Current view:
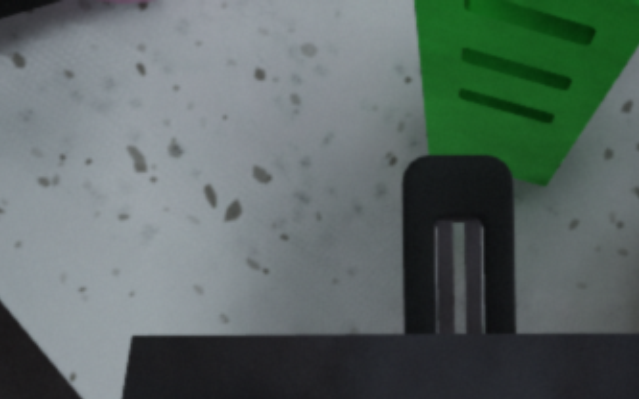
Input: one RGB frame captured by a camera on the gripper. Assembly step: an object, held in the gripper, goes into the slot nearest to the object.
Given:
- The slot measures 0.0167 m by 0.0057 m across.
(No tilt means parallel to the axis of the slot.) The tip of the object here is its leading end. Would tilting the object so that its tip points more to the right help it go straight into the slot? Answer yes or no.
yes

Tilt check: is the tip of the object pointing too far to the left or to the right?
left

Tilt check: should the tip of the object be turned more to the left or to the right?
right

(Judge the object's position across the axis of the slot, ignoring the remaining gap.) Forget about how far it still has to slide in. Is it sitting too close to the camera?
Yes

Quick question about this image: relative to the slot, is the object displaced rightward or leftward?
It's displaced leftward.

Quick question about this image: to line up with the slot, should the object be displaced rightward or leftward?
It should be displaced rightward.

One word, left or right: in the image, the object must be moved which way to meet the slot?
right

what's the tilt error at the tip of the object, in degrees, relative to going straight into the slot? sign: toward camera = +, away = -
-4.1°

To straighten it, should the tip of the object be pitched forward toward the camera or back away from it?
The tip should be pitched forward toward the camera.
